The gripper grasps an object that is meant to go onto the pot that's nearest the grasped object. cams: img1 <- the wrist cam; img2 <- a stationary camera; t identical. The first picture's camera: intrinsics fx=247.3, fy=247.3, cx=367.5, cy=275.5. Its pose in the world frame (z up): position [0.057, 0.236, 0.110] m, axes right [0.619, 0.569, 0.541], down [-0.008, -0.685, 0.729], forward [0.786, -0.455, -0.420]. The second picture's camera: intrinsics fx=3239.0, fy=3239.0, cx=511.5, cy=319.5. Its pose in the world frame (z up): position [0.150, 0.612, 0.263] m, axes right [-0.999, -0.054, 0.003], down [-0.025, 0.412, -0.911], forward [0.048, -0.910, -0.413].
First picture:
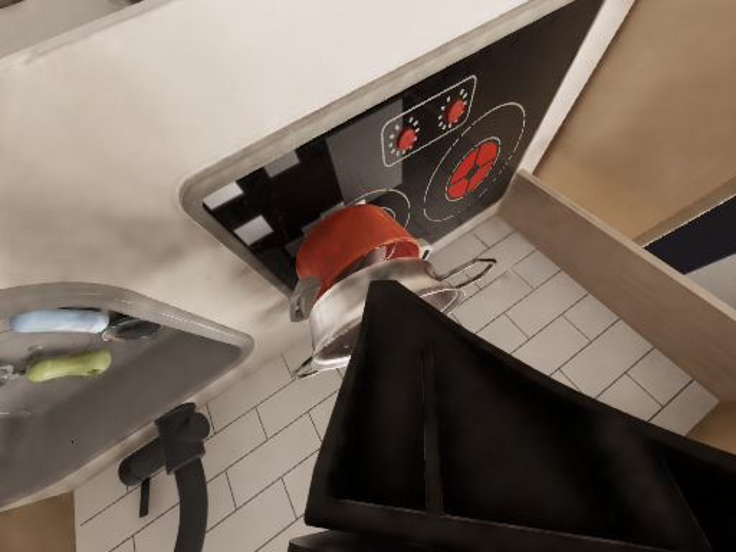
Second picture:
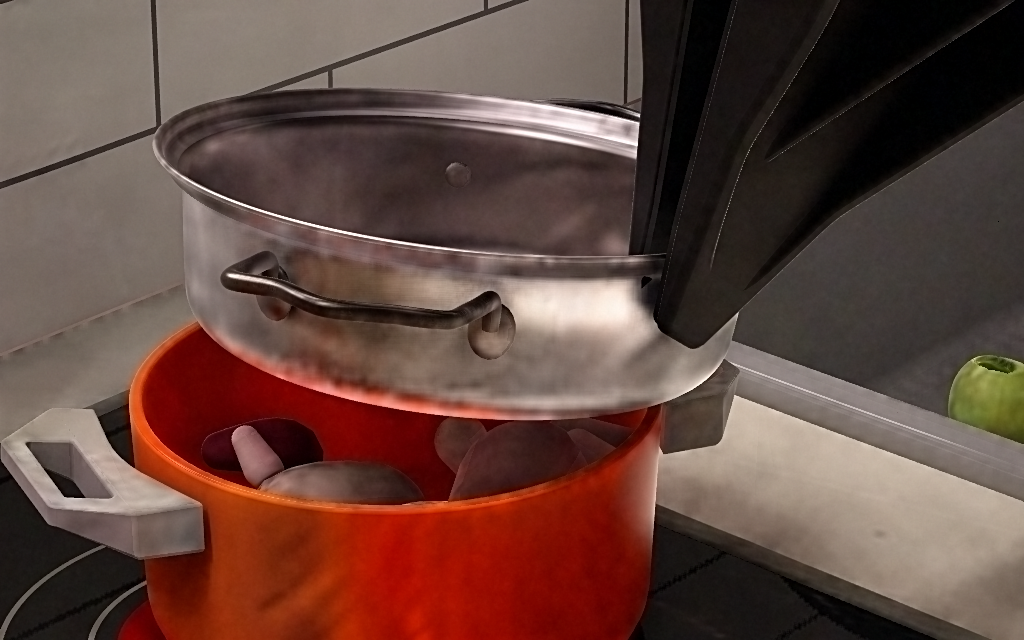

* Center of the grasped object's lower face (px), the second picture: (453, 342)
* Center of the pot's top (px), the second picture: (396, 386)
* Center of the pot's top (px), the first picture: (372, 284)
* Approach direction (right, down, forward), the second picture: [0.00, 0.91, 0.41]
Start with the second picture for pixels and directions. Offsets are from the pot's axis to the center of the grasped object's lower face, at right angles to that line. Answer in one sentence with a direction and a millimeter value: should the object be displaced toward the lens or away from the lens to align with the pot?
It should be displaced 1.2 mm away from the lens.
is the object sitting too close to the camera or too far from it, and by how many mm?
too close to the camera, 1.2 mm
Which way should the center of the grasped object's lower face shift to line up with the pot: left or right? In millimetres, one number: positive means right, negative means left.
-8.9
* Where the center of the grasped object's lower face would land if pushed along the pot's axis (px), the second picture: (453, 388)
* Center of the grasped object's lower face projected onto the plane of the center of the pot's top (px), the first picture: (364, 284)
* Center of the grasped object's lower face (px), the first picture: (371, 293)
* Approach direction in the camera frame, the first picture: [-0.54, -0.73, 0.42]
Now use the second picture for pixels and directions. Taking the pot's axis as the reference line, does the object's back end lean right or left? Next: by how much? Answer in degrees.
Right, 6°
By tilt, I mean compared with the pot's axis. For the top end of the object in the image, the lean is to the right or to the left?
right
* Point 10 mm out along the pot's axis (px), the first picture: (380, 295)
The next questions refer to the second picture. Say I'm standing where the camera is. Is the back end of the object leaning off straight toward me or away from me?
Away
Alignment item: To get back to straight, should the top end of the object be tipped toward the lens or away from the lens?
The top end should be tipped 7° toward the lens.
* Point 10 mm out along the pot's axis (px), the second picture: (395, 327)
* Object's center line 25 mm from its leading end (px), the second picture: (470, 187)
